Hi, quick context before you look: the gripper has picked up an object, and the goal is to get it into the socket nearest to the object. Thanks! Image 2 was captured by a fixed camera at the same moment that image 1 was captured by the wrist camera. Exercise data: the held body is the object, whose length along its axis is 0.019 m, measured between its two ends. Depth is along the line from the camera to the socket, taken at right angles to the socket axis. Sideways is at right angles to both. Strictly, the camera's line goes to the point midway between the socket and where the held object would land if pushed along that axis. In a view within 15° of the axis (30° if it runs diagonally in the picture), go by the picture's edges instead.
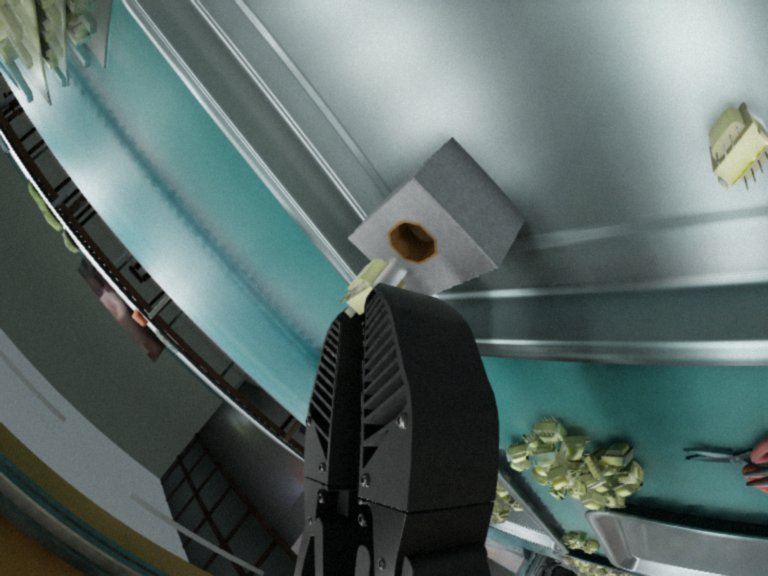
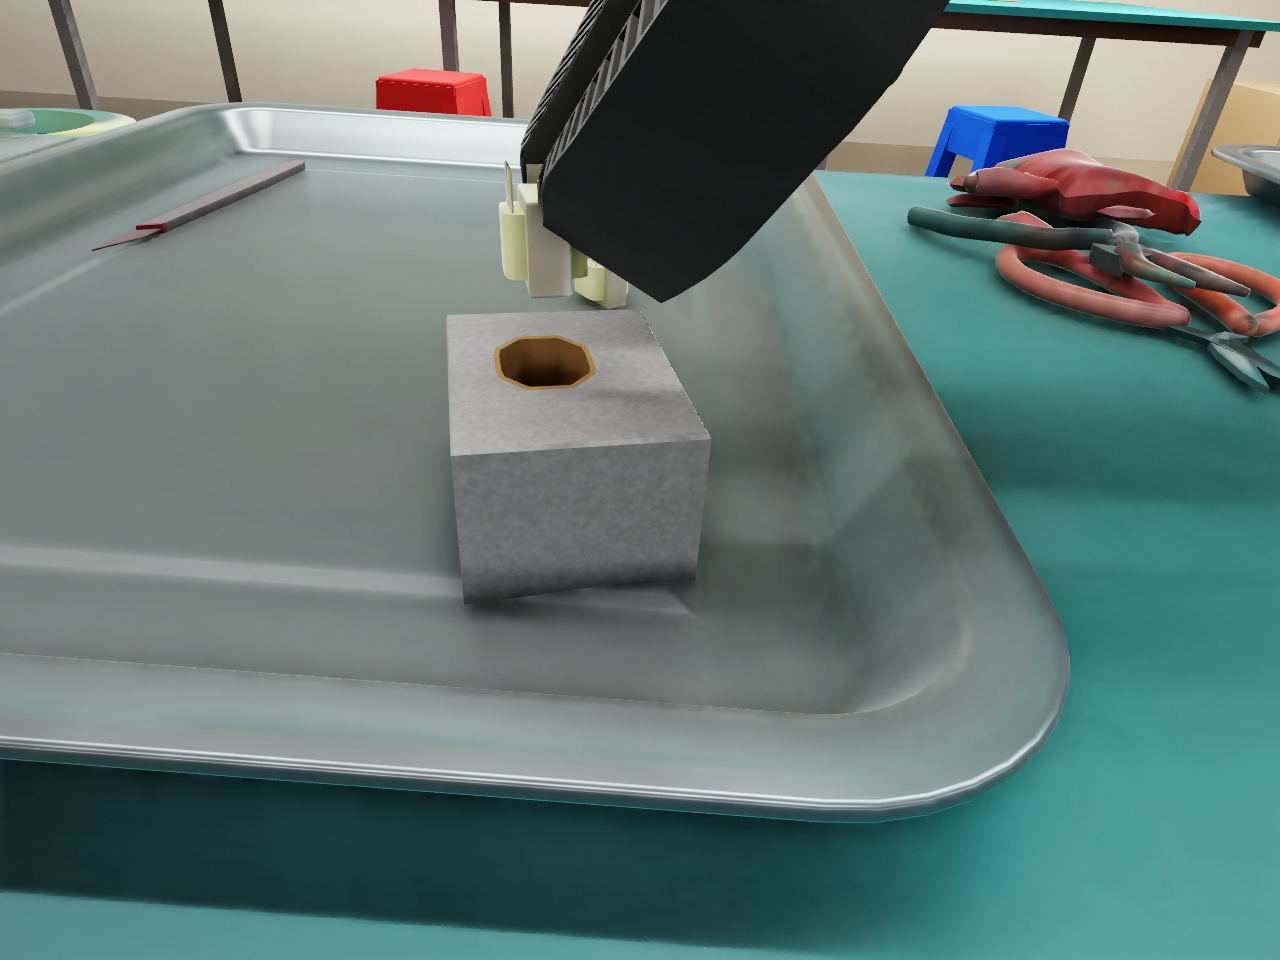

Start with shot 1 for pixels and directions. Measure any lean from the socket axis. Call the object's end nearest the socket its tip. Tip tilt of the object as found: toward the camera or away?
As found, the tip is tilted 5.1° away from the camera.

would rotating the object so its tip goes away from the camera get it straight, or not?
no

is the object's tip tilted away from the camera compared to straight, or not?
yes

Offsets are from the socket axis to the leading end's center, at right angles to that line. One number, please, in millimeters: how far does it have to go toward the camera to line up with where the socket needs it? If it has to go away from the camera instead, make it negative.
+1.6 mm

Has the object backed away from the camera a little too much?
Yes
